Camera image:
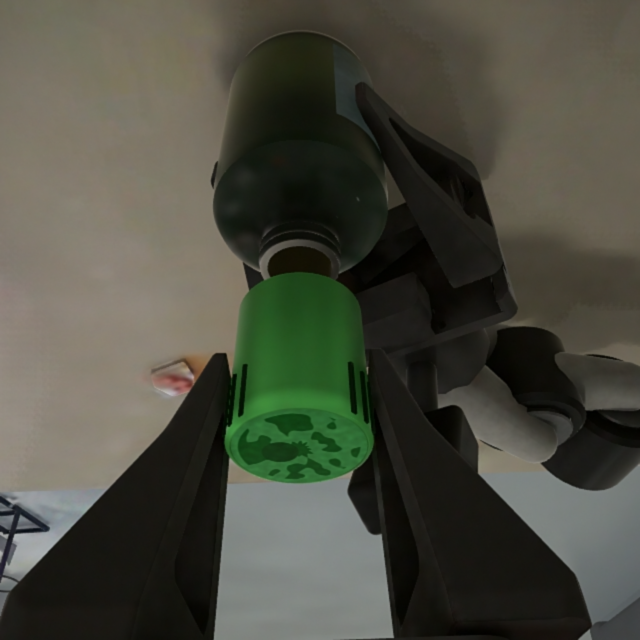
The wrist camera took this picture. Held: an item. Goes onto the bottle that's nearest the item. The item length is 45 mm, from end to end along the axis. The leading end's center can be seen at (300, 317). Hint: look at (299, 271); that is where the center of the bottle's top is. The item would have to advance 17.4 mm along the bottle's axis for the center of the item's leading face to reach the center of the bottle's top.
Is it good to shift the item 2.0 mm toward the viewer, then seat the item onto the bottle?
No. Tilt the item's rear end 5.0° away from the viewer, pivoting on its leading end. Then make that move, and slide it straight on.
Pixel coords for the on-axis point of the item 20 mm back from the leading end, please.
(299, 369)
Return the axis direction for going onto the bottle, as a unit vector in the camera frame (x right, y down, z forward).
[-0.01, -0.78, 0.63]
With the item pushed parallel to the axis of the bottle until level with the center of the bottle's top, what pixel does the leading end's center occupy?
(300, 275)
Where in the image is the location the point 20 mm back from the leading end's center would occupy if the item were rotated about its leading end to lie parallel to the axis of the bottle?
(299, 373)
